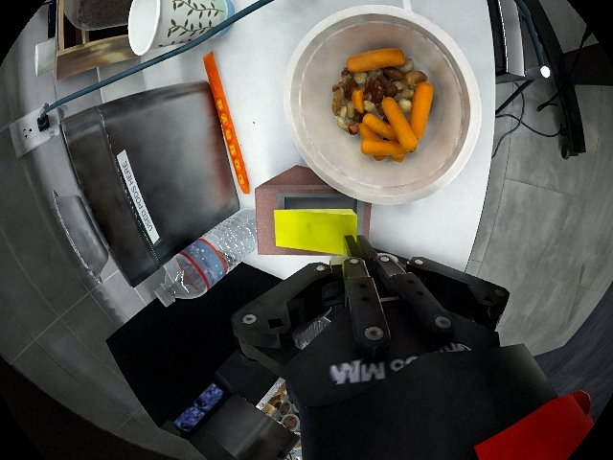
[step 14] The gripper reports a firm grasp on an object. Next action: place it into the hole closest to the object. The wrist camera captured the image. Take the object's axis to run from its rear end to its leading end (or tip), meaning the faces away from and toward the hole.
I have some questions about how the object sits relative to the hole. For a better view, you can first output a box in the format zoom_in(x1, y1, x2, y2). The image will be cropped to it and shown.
zoom_in(250, 170, 410, 330)
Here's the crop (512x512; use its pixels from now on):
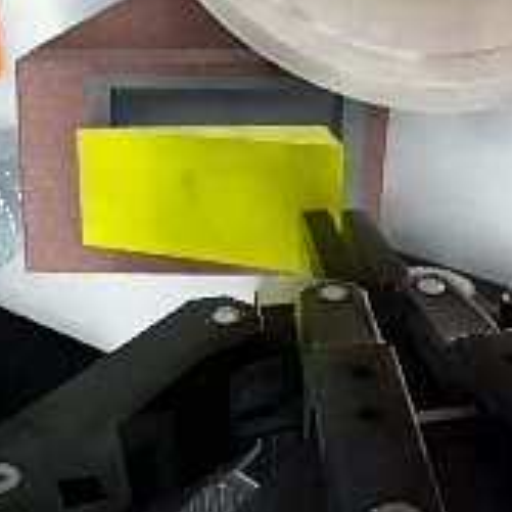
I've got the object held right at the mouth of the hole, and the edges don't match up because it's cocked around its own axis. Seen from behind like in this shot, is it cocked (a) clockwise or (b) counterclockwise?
b
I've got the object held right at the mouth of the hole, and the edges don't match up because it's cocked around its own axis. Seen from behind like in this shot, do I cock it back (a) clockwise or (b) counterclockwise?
a
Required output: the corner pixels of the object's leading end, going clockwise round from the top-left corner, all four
(77, 128), (324, 125), (321, 240), (82, 244)
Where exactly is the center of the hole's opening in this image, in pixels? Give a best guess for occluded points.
(227, 150)
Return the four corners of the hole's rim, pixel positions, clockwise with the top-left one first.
(110, 87), (345, 91), (336, 210), (112, 207)
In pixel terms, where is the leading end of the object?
(201, 185)
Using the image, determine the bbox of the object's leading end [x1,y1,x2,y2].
[77, 125, 324, 244]
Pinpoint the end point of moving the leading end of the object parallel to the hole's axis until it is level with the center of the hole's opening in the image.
(198, 152)
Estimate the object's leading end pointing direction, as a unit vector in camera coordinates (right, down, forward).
[0.00, -0.25, 0.97]
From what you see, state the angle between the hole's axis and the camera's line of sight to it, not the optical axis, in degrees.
15
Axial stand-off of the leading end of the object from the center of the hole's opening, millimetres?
Unclear from this far: probably 28 to 51 mm. A closer look would help.
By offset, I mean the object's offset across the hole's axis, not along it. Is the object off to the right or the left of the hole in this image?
The left
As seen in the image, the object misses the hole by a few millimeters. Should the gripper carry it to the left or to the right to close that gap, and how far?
To the right, 8.2 mm
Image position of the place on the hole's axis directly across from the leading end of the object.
(235, 183)
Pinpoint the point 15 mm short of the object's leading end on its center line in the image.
(203, 201)
